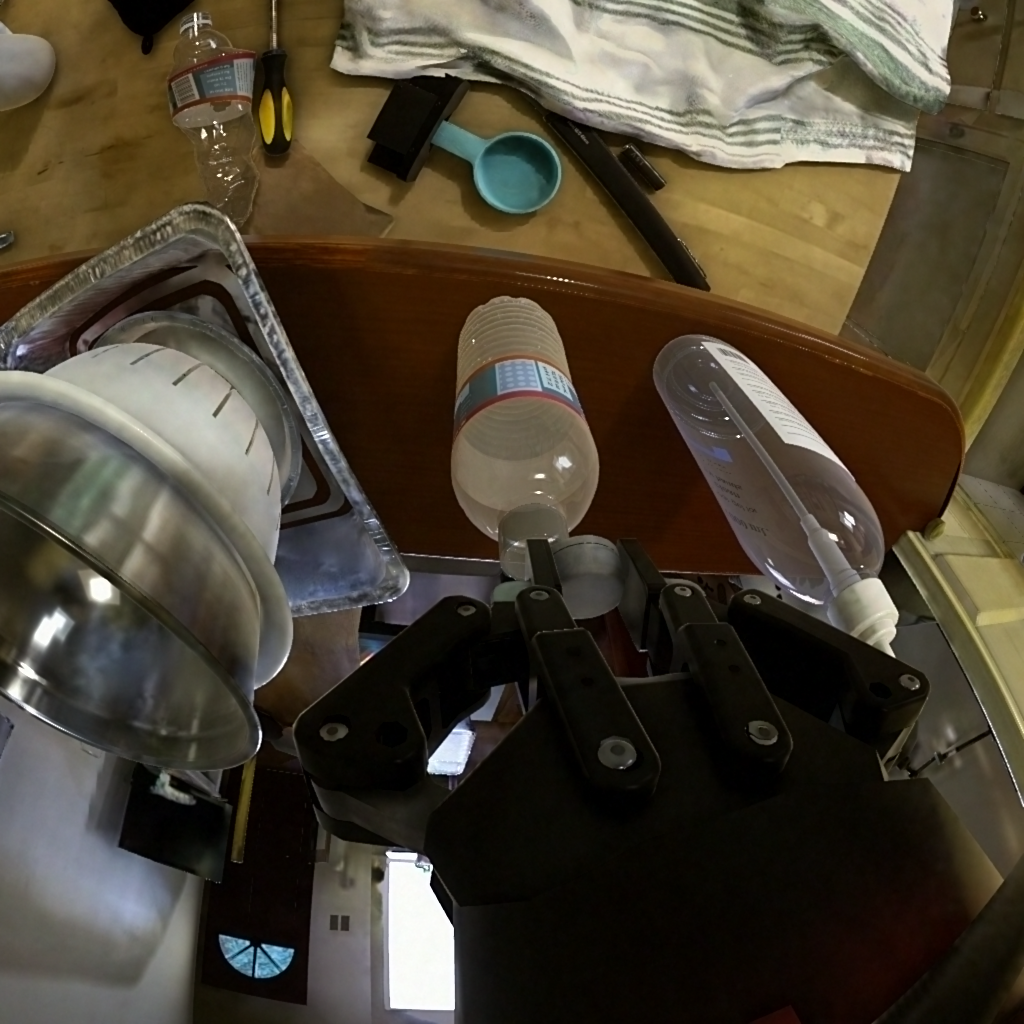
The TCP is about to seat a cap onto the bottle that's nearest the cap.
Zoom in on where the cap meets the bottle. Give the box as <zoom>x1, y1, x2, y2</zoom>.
<zoom>460, 440, 700, 680</zoom>
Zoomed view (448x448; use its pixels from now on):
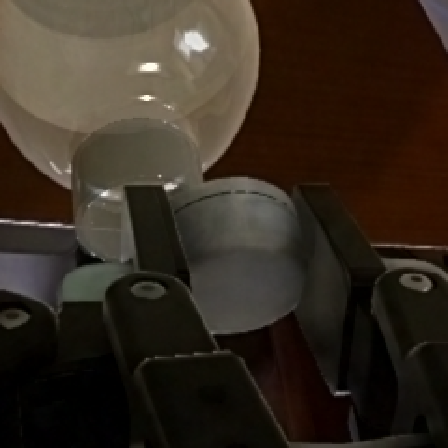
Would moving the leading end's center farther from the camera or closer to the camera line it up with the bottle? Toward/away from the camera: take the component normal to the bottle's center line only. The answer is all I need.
Farther
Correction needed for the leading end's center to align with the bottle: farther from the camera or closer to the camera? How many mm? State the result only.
Farther, 4.9 mm
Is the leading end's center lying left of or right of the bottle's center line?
Right
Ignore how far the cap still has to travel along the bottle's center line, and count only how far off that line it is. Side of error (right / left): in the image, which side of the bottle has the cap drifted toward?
Right
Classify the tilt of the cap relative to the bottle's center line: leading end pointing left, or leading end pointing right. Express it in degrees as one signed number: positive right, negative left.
0
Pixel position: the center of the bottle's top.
(142, 223)
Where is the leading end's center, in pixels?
(224, 227)
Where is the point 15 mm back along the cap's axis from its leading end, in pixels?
(236, 292)
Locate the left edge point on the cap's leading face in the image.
(151, 238)
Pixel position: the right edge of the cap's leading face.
(296, 214)
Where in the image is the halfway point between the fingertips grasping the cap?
(223, 229)
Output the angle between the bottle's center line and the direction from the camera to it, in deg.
48 degrees
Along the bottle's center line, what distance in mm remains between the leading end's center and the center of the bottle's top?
8.5 mm
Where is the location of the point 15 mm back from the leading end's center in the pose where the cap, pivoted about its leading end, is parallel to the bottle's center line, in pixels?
(236, 292)
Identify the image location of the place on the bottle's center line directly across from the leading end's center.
(146, 257)
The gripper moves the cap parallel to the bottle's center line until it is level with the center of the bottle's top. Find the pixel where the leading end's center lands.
(217, 193)
